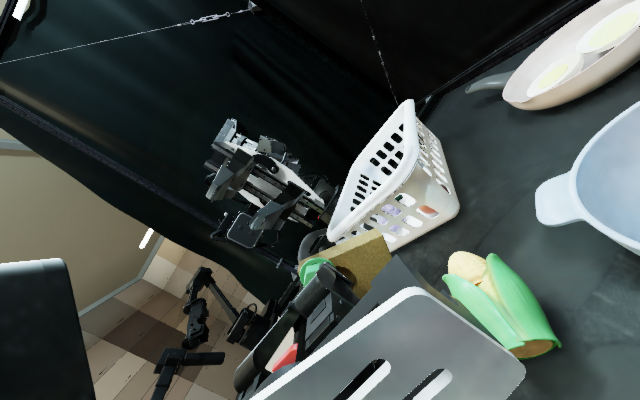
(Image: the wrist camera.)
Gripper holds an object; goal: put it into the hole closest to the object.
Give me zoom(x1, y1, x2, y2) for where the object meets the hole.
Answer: zoom(250, 190, 400, 340)
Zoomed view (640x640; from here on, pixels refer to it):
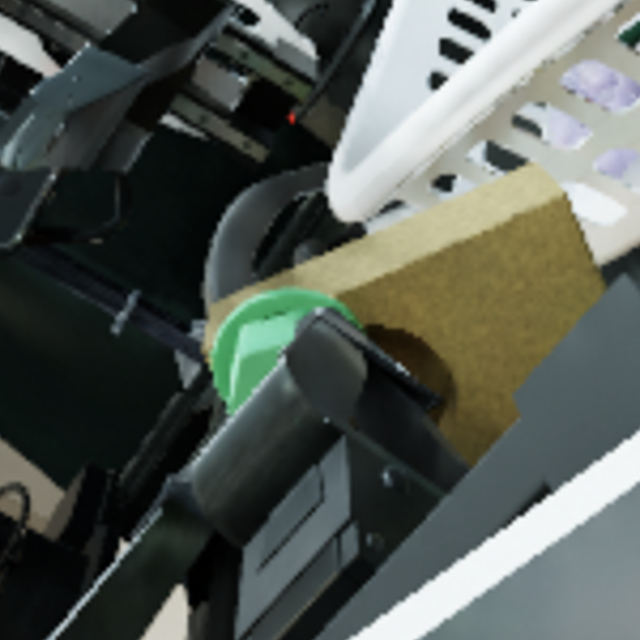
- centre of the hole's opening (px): [371, 406]
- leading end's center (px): [292, 358]
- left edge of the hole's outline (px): [285, 416]
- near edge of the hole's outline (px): [363, 326]
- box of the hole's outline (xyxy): [285, 325, 457, 484]
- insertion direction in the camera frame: [-0.02, -0.16, 0.99]
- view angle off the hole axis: 33.1 degrees
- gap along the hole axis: 0.5 cm
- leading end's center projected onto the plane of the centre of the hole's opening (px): [292, 347]

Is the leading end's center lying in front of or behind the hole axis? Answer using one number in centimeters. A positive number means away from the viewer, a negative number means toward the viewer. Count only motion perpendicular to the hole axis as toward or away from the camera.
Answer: -1.6

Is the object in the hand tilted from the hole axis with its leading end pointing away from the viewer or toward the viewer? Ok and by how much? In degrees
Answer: toward, 4.5 degrees

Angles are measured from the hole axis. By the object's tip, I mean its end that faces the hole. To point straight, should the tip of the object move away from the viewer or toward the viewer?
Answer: away

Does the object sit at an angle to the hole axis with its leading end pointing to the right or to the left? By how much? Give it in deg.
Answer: right, 1.9 degrees
